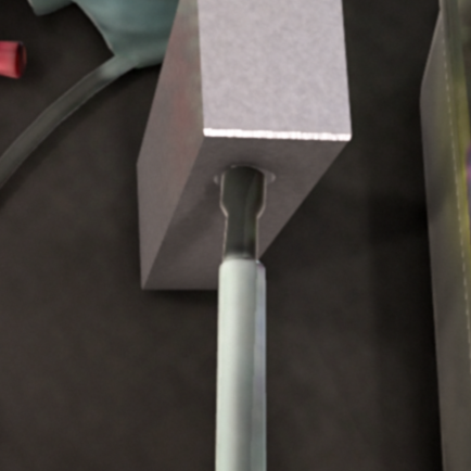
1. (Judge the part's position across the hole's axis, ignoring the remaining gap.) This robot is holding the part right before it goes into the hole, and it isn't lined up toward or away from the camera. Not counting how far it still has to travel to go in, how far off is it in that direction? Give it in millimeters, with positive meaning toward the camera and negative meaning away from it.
+4.4 mm
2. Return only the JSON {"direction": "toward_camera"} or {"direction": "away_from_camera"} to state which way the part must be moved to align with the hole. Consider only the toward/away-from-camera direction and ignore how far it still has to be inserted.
{"direction": "away_from_camera"}
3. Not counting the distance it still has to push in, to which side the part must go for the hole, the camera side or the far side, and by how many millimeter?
To the far side, 4.4 mm.
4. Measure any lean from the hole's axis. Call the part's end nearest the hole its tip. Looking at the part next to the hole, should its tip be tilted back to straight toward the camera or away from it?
Its tip should be tilted back toward the camera.
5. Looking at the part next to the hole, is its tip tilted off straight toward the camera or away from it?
Its tip is tilted off away from the camera.
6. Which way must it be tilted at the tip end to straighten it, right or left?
left
